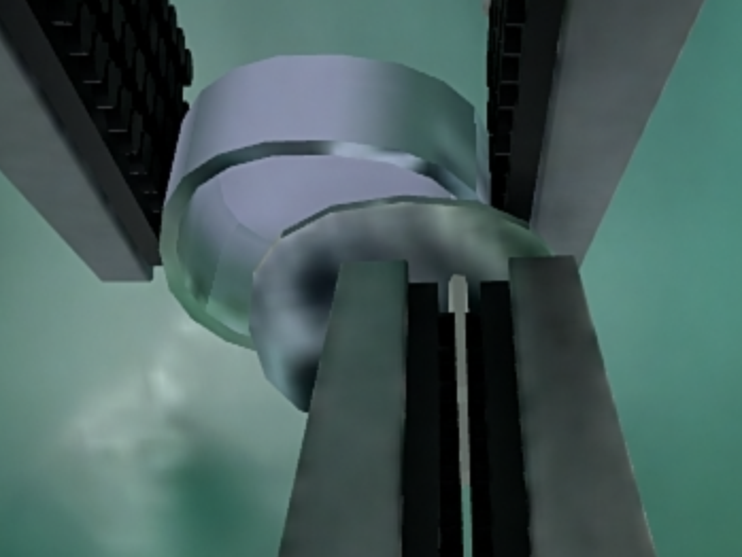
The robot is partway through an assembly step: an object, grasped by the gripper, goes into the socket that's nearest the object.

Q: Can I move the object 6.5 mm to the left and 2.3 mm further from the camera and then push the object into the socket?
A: Not yet. Tilt the object's tail end 11° further from the camera, pivoting on its leading end. Then make that move, and slide it straight in.
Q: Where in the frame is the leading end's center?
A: (410, 315)
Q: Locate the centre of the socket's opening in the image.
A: (330, 256)
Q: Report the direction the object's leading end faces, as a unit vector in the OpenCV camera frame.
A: [-0.02, -0.53, 0.84]
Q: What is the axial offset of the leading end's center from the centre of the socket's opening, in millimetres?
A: 9.1 mm
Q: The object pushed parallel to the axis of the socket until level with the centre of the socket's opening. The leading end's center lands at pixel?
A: (413, 240)
